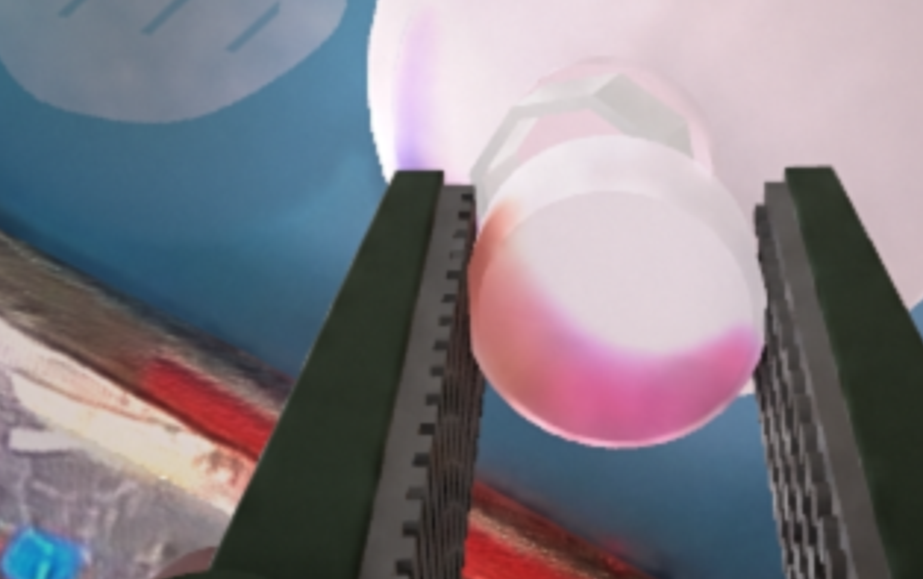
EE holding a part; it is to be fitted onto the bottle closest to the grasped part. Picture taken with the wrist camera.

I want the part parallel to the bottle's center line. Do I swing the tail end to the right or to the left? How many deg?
Left, 14°

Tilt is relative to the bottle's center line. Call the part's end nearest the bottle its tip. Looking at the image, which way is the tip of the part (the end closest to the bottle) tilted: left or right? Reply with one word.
left

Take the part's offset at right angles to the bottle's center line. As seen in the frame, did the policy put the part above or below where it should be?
Below

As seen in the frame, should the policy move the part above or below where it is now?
Above
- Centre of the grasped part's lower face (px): (616, 267)
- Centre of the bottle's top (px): (573, 200)
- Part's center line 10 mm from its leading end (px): (617, 298)
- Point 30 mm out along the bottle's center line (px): (482, 288)
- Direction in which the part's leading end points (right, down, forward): [-0.03, -0.30, 0.95]
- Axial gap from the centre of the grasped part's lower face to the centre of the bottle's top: 8.4 mm
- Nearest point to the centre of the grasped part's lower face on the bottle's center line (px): (550, 222)
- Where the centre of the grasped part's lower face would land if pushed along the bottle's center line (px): (636, 244)
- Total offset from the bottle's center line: 7.9 mm
